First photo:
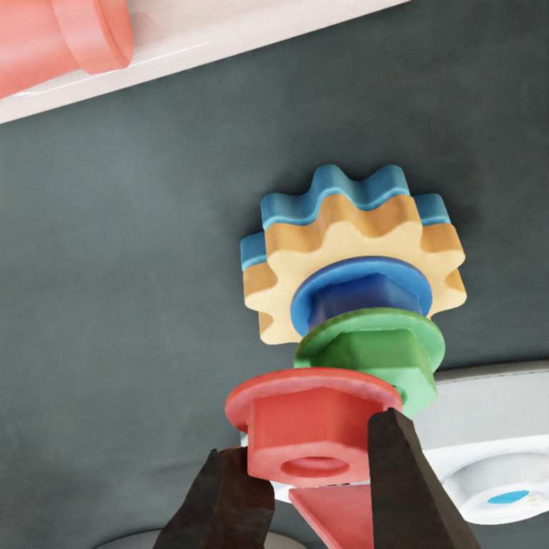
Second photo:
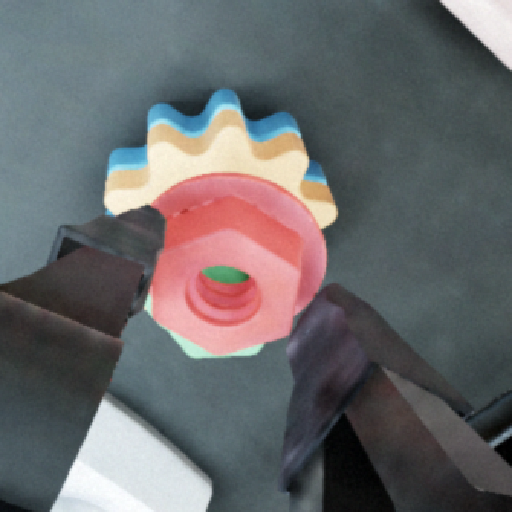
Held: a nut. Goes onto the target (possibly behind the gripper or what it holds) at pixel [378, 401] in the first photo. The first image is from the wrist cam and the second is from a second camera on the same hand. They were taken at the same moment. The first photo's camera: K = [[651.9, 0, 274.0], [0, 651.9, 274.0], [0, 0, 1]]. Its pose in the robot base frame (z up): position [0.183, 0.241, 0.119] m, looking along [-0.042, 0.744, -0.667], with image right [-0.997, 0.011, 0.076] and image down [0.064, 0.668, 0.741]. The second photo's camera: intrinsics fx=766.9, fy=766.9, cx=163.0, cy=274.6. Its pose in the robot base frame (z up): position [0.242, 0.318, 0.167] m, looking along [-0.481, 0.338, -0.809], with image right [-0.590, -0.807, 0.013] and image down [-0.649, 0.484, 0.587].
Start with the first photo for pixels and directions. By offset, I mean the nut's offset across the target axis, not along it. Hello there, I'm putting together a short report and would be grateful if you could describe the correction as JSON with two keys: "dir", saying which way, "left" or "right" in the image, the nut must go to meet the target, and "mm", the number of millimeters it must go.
{"dir": "right", "mm": 13.3}
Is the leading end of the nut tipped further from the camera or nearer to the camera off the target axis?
Nearer
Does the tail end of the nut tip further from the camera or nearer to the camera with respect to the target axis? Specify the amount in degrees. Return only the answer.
Further, 7°
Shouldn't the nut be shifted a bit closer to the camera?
No
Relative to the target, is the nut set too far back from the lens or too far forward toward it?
Too far forward toward the lens, 13.0 mm.
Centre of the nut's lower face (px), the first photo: [313, 404]
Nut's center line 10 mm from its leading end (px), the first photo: [314, 454]
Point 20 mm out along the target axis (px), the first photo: [397, 491]
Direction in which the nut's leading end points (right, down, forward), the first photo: [0.00, -0.83, 0.56]
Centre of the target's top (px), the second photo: [223, 314]
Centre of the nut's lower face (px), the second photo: [229, 254]
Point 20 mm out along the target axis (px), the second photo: [231, 384]
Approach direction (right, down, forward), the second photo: [-0.01, -0.59, 0.81]
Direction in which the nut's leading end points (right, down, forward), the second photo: [0.15, -0.59, 0.79]
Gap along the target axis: 5.7 mm
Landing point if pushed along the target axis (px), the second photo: [226, 237]
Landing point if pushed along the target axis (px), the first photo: [309, 379]
